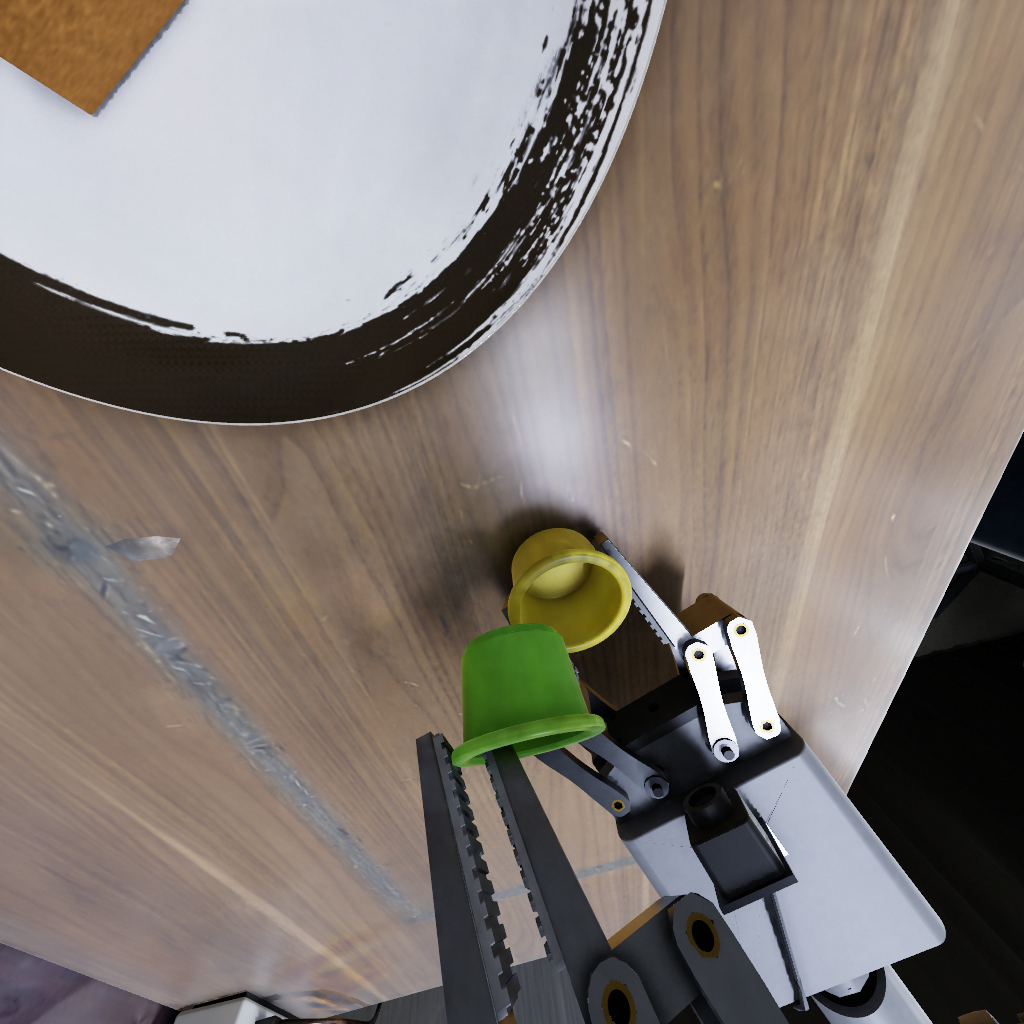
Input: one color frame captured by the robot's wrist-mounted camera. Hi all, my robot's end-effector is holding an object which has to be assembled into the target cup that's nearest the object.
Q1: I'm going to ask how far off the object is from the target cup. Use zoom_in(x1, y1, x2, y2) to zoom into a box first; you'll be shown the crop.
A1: zoom_in(300, 430, 730, 860)
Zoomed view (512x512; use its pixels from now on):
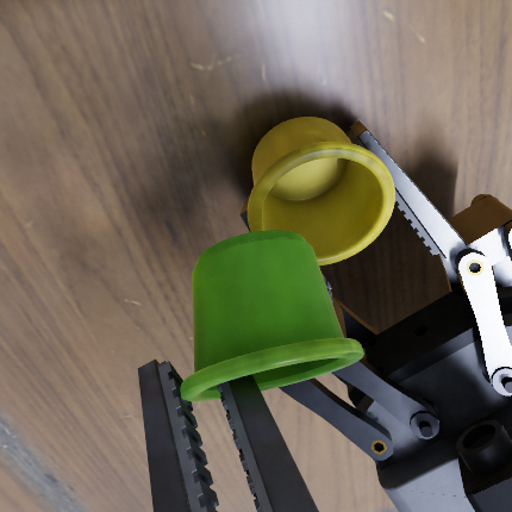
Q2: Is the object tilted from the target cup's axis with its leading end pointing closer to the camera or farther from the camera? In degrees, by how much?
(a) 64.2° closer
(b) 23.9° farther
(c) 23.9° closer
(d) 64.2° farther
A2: c
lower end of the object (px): (251, 254)
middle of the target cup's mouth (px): (323, 211)
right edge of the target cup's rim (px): (383, 193)
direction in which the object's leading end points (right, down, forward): [-0.18, -0.74, 0.65]
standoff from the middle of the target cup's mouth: 13.1 mm
